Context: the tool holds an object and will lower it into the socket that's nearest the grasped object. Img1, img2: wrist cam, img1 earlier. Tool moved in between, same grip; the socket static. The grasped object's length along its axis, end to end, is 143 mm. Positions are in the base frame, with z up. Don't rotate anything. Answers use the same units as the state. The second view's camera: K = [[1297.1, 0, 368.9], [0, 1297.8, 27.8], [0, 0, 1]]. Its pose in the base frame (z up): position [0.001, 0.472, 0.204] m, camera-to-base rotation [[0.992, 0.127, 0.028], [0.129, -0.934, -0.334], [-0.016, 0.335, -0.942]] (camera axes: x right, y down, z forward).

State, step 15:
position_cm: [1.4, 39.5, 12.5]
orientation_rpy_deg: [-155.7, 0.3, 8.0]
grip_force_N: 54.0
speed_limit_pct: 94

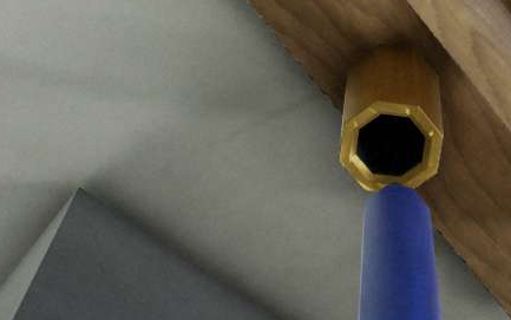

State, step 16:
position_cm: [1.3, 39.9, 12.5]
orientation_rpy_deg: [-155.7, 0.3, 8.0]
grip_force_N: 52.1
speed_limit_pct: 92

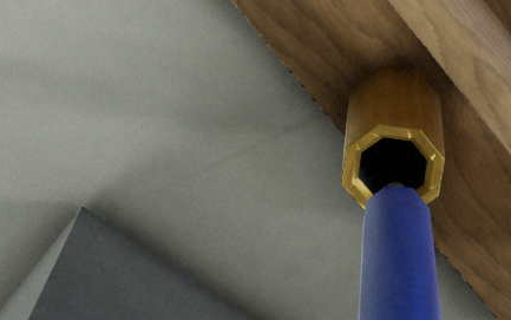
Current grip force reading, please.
52.1 N

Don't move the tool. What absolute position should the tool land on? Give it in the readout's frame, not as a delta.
[1.3, 39.9, 12.5]

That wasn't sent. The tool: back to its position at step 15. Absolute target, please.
[1.4, 39.5, 12.5]
